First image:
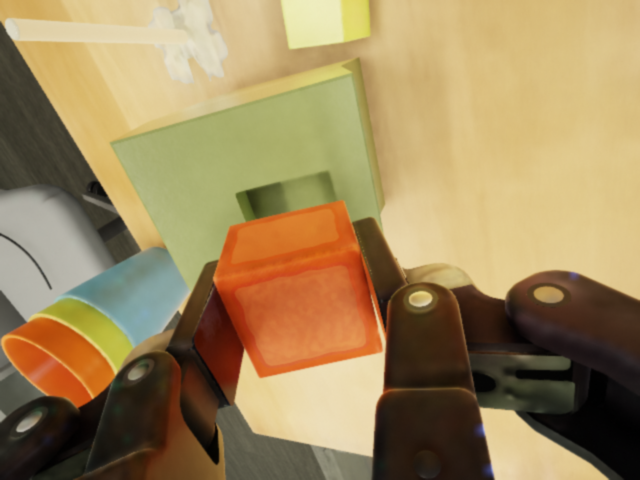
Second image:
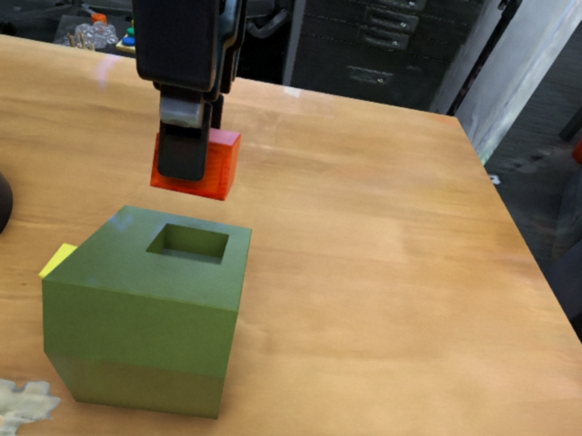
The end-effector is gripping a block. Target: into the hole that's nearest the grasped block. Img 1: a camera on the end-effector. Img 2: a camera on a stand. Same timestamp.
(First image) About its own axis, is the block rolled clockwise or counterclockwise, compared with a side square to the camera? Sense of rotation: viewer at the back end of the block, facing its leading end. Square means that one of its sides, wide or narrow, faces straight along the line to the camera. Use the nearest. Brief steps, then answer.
Across its leading end, its midline runs from (248, 273) to (355, 248)
Square to the camera, that would run from (245, 263) to (356, 258)
So it's rolled about 13° counterclockwise
Final answer: counterclockwise
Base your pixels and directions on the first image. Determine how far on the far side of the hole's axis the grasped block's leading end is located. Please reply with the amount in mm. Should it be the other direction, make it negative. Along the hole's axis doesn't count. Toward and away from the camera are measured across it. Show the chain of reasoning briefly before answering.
The first image: leading end at (301, 261), hole at (295, 223)
The second image: leading end at (195, 184), hole at (191, 242)
Let g be the gap along the axis, d the offset away from the first image's camera, and s the offset to the right in the first image
s ≈ 2.2 mm
In the first image it looks 12.4 mm out along the axis: 0.44 g + 0.9 d - 0.01 s = 12.4
In the second image it looks 31.9 mm out along the axis: 0.89 g - 0.19 d + 0.42 s = 31.9
Solving: g = 34.2 mm, d = -2.9 mm
Final answer: -2.9
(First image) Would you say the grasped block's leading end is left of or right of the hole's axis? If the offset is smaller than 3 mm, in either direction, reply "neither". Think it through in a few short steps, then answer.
Leading end at (301, 261), hole at (295, 223)
Gap along the axis ≈ 34.2 mm
Pushed straight in, it lands at (300, 217)
Its miss has a component of 5.2 px right
Scale that way ≈ 2.39 px/mm
Offset = 5.2 / 2.39 = 2.2 mm
Final answer: neither
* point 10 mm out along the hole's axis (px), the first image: (295, 235)
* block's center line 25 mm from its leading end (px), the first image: (303, 310)
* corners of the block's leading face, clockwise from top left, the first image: (228, 225), (343, 196), (365, 292), (265, 315)
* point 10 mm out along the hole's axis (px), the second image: (193, 226)
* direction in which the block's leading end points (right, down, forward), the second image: [-0.22, 0.91, 0.35]
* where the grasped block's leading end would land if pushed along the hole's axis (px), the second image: (188, 239)
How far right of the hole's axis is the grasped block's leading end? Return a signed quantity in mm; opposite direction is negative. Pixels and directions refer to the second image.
-1.9
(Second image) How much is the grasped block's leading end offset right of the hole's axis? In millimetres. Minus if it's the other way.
-1.9
